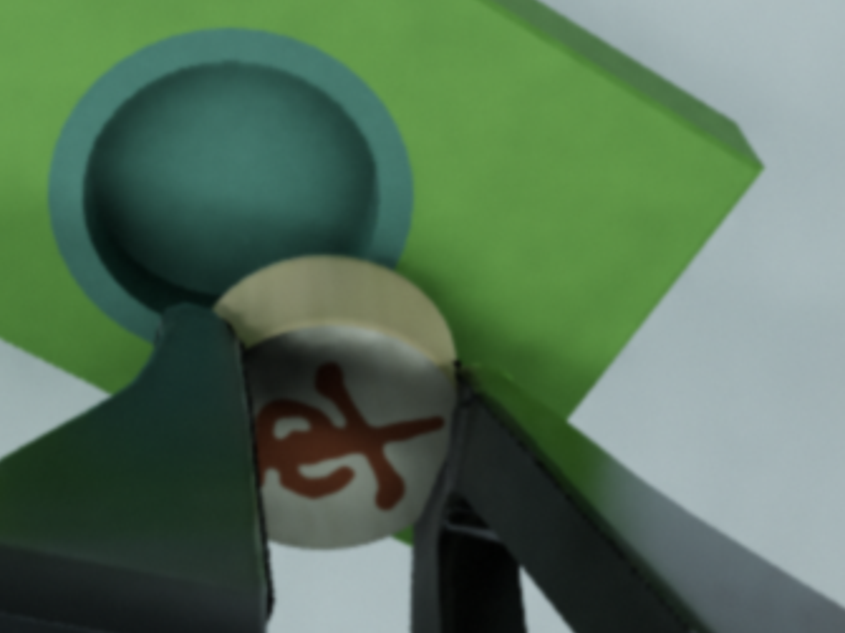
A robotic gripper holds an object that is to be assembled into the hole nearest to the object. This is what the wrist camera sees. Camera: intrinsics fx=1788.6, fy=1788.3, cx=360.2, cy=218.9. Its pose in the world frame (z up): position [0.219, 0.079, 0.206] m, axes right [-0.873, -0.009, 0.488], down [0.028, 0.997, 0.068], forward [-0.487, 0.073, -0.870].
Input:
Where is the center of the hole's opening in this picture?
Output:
[231, 201]
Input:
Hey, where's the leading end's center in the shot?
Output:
[322, 363]
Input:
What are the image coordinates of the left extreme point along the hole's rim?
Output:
[82, 204]
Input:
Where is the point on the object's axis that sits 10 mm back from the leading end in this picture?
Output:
[327, 426]
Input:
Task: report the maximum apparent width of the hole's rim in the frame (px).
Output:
297
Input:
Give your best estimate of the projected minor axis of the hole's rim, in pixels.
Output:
268
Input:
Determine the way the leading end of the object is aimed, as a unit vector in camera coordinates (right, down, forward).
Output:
[-0.06, -0.49, 0.87]
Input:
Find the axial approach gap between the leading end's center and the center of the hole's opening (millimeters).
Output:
4.4
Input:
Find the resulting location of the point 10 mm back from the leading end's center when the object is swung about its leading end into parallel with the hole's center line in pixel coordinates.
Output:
[326, 419]
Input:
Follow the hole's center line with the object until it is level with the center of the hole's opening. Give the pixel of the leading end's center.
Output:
[321, 340]
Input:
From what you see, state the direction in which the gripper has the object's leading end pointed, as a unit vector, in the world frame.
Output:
[-0.39, -0.43, -0.82]
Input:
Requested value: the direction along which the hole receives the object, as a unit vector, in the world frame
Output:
[-0.41, -0.35, -0.84]
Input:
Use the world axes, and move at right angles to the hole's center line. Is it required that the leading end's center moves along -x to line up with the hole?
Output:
no
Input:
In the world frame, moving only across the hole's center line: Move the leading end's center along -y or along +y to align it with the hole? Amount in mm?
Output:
13.7 mm -y
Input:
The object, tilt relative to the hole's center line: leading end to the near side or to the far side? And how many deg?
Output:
5 degrees to the near side
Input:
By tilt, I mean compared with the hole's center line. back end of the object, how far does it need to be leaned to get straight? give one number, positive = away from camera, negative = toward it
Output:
-5°
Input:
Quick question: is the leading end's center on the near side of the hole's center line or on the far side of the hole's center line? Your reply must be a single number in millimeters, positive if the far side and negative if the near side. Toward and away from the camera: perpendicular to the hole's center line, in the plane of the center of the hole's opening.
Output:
+14.9
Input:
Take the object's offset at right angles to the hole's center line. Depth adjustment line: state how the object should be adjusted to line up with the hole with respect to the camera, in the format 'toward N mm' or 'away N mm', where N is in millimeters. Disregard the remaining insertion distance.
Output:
toward 14.9 mm
